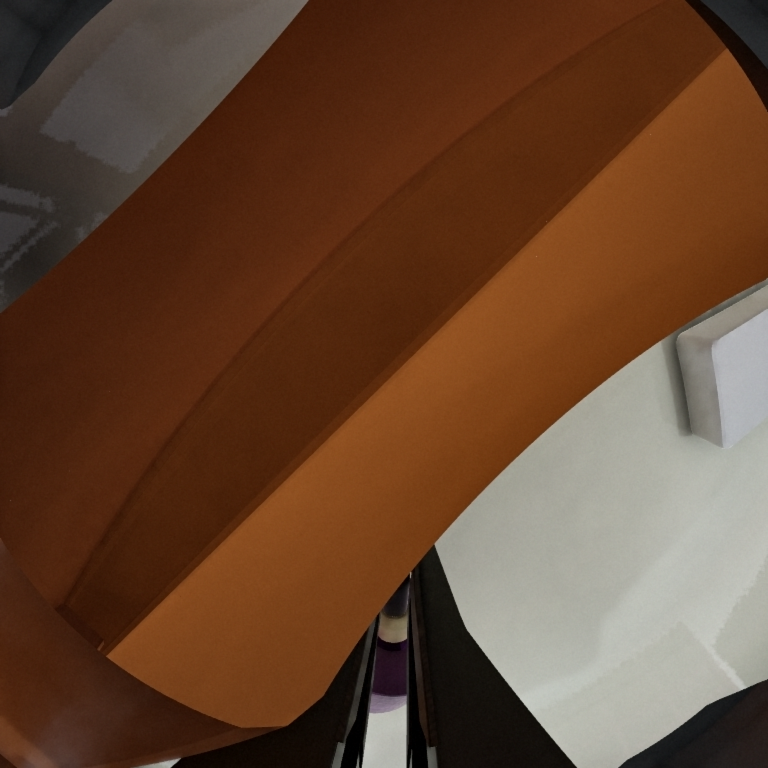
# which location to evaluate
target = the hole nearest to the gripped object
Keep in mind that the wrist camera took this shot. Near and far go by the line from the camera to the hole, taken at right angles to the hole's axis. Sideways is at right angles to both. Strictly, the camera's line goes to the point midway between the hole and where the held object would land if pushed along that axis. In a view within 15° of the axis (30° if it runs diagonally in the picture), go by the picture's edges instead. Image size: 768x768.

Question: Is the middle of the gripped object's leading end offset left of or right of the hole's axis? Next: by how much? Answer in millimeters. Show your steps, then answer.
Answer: Leading end at (393, 628), hole at (392, 630)
Gap along the axis ≈ 3.0 mm
Pushed straight in, it lands at (391, 631)
Its miss has a component of 0.2 px left
Scale that way ≈ 2.87 px/mm
Offset = 0.2 / 2.87 = 0.1 mm
Final answer: Left, 0.1 mm

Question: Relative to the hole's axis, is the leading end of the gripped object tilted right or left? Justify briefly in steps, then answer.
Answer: Leading end at (393, 628)
20 mm back along its center line: (395, 600)
If it were straight, that would be at (407, 605)
The difference has a component of 13.0 px left
At about 3.32 px/mm, that's 13.0 / 3.32 = 3.9 mm
Its rear end leans asin(3.9 / 20) = 11° that way, so its leading end points right
Final answer: Right

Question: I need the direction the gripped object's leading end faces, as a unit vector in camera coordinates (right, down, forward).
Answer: [-0.01, 0.89, 0.46]

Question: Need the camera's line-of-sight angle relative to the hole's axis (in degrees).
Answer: 24 degrees

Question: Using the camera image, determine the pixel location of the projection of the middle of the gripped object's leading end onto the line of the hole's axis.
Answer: (394, 628)
